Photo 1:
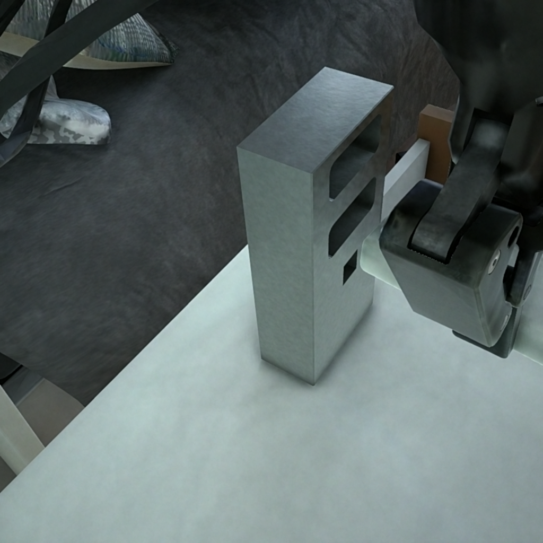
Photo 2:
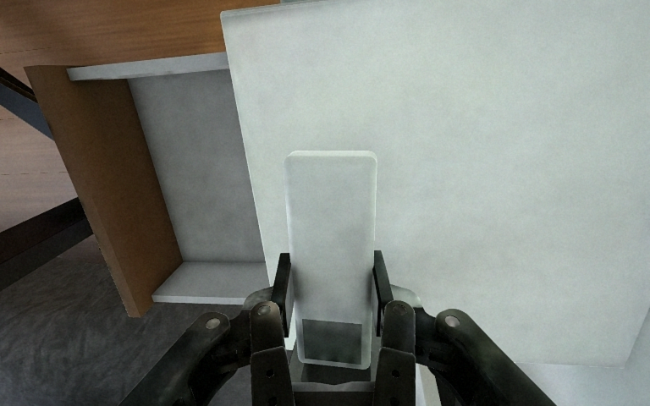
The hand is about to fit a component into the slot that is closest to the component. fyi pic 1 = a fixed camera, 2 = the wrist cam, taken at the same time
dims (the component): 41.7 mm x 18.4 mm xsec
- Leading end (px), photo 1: (384, 227)
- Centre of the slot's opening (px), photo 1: (352, 216)
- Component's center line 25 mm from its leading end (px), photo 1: (437, 253)
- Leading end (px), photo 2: (334, 356)
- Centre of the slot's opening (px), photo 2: (336, 371)
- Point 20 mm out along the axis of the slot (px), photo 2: (332, 348)
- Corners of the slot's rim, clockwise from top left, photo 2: (305, 357), (371, 359), (371, 388), (299, 384)
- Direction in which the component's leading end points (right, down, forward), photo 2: [0.03, 0.93, 0.36]
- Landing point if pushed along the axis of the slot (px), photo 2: (337, 374)
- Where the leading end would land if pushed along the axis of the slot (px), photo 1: (352, 215)
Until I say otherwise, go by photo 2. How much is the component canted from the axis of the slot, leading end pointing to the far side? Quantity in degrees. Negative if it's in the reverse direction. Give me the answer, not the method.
-1
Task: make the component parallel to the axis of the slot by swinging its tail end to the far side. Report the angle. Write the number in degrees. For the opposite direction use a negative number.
-1
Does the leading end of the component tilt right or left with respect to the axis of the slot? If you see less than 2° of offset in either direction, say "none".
Left
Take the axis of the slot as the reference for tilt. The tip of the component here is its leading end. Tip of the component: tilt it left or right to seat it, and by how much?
Right by 5°
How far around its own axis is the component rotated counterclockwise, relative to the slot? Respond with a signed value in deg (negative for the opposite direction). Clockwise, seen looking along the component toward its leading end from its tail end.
-1
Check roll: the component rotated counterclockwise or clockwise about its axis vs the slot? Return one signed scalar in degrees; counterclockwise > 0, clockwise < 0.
-1
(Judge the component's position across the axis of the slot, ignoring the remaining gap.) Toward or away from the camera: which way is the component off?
Toward the camera
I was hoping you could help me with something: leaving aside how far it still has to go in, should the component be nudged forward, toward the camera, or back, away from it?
back
